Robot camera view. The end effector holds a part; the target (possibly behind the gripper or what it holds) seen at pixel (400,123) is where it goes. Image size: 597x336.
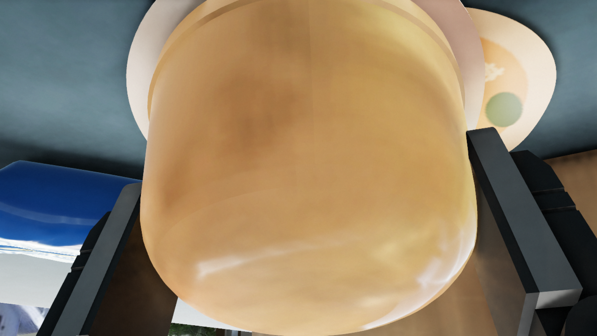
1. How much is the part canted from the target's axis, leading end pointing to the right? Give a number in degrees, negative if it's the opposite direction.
-2
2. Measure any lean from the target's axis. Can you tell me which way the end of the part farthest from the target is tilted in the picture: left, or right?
Right
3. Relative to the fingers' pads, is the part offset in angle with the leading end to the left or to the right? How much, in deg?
0°
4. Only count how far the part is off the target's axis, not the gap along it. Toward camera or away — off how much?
22 mm toward the camera.
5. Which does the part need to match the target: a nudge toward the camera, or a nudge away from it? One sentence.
It needs a nudge away from the camera.
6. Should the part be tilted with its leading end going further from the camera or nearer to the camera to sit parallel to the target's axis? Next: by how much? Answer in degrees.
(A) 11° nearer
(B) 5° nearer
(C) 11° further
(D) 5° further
A
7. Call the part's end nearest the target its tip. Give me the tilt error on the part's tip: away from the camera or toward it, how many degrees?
Away from the camera, 11°
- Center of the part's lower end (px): (314, 117)
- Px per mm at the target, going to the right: 3.3
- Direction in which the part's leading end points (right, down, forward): [-0.01, -0.78, 0.63]
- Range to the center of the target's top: 13.4 cm
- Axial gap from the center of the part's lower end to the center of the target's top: 9 mm
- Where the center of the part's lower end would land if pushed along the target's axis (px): (312, 89)
